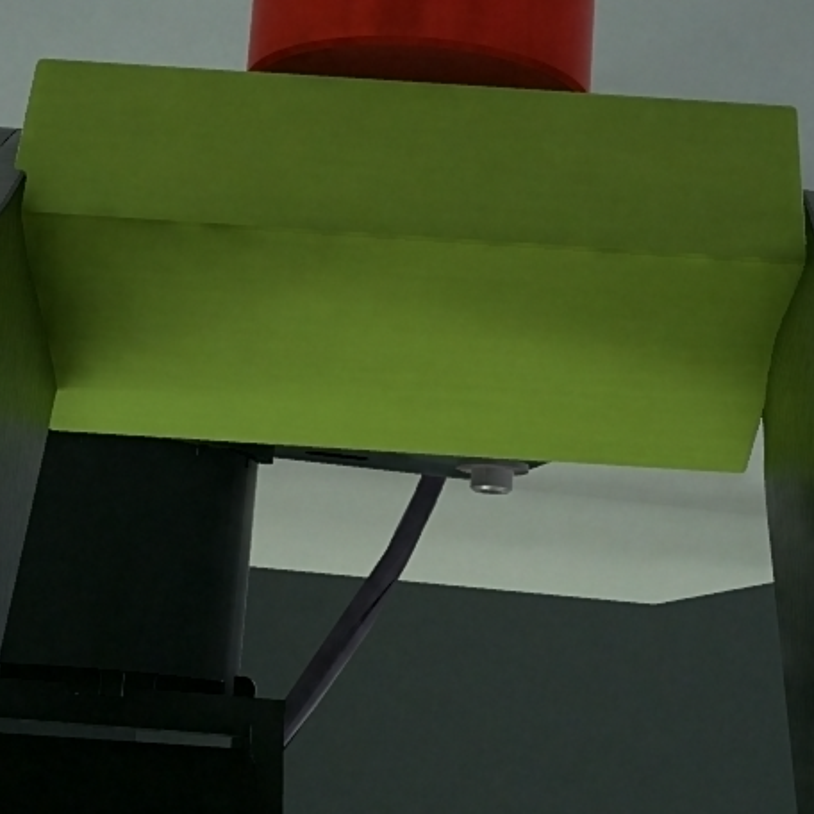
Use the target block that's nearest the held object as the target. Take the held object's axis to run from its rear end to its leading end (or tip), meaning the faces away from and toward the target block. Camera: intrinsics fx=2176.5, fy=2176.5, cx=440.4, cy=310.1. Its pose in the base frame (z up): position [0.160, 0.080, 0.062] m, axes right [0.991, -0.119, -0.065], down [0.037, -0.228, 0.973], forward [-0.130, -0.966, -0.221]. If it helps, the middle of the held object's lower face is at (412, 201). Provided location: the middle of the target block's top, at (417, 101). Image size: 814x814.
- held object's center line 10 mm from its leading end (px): (403, 315)
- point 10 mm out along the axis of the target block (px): (407, 237)
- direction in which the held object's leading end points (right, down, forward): [0.05, -0.81, 0.59]
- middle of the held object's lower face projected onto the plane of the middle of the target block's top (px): (419, 102)
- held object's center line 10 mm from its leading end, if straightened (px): (402, 339)
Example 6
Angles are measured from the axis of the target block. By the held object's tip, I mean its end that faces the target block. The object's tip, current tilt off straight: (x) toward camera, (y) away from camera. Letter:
y
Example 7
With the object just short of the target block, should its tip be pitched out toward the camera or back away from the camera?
Out toward the camera
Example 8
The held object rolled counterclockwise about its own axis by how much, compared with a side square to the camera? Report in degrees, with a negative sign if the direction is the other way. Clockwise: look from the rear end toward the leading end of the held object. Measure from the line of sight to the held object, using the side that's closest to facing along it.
1.1
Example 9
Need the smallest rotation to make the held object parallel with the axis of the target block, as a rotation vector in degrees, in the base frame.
[23, -3, 0]
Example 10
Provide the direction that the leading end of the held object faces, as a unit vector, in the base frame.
[-0.06, -0.39, -0.92]
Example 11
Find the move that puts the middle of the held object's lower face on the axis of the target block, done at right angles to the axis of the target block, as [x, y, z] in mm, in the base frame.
[-0.1, 0.3, 0.0]
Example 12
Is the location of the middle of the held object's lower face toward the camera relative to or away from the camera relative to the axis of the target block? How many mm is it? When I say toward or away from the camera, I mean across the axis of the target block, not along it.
away, 0.2 mm
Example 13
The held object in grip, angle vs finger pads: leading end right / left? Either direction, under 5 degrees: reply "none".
none
